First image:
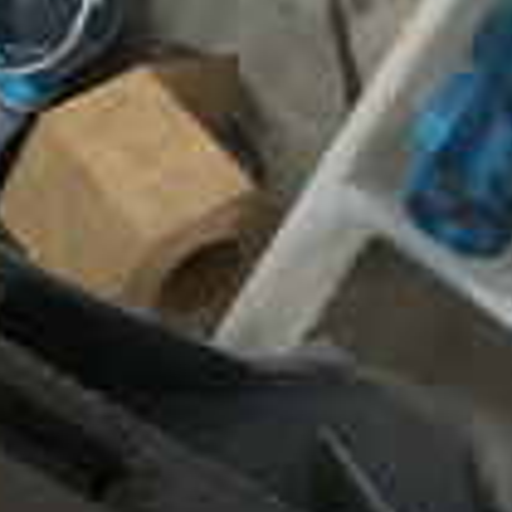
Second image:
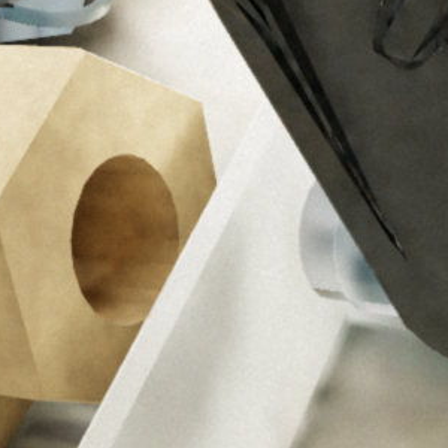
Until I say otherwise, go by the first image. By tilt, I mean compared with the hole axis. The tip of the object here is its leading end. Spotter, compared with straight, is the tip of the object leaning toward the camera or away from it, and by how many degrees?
Toward the camera, 2°
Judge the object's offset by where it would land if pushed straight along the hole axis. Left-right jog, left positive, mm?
2 mm
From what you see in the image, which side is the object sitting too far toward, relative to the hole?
The right
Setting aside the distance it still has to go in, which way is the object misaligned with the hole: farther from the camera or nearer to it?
Nearer
